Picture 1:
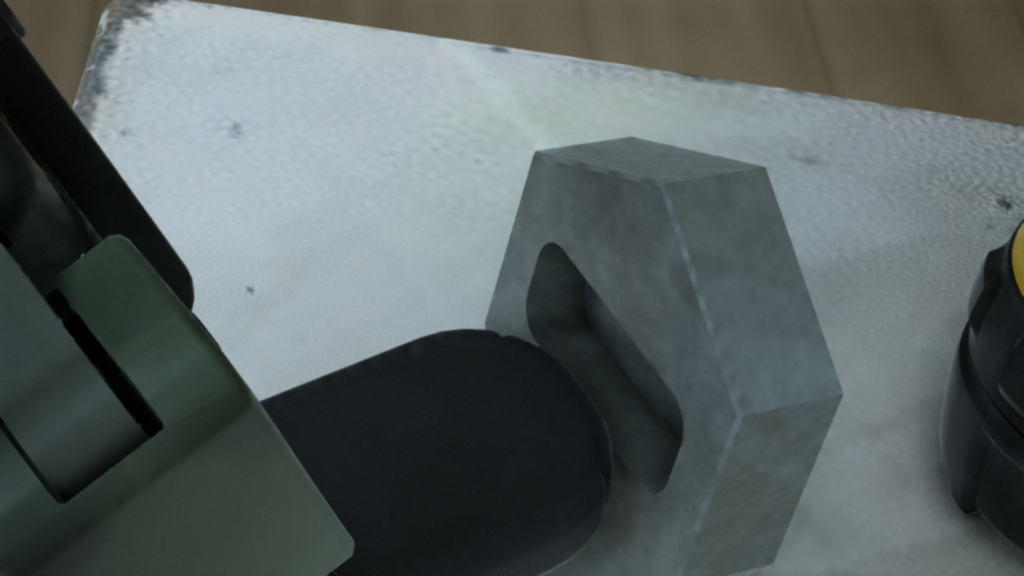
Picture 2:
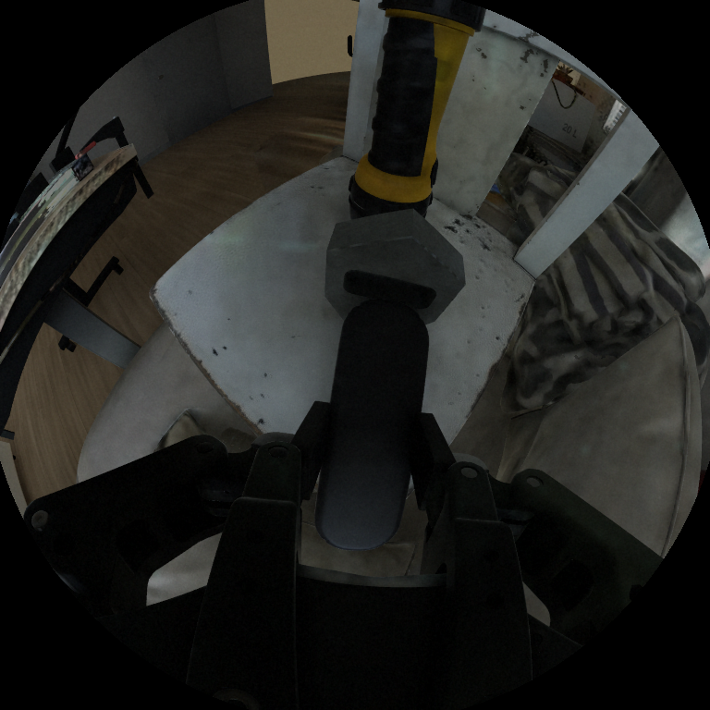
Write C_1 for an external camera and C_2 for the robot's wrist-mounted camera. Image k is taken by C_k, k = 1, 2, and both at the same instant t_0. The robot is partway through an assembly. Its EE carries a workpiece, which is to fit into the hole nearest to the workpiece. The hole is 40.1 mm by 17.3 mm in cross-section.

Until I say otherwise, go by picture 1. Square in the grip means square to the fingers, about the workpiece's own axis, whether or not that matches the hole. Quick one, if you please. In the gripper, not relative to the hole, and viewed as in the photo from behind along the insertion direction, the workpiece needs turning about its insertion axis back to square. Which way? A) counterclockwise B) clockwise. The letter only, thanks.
A
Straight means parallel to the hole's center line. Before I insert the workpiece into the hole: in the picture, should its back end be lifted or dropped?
Lifted
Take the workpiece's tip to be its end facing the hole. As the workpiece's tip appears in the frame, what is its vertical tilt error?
Tip tilted up
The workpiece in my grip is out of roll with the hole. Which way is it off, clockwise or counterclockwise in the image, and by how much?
Clockwise, by 3°.
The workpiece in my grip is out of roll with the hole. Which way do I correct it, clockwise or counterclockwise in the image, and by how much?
Counterclockwise, by 3°.
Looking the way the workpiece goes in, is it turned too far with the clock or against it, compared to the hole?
With it
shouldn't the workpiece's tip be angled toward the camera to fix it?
no
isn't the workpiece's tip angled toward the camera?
yes
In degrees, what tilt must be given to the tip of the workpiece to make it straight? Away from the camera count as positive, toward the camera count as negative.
+8°
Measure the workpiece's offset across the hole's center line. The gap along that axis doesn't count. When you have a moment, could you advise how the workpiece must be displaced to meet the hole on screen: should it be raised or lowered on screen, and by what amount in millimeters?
Raised, 5.4 mm
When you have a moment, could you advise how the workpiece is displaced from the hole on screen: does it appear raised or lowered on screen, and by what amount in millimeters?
Lowered, 5.4 mm
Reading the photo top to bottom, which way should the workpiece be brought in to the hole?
Toward the top
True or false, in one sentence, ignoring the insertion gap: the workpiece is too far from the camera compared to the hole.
True, it is too far from the camera.
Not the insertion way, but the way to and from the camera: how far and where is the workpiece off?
3.5 mm too far from the camera
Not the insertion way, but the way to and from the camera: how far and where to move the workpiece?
3.5 mm closer to the camera
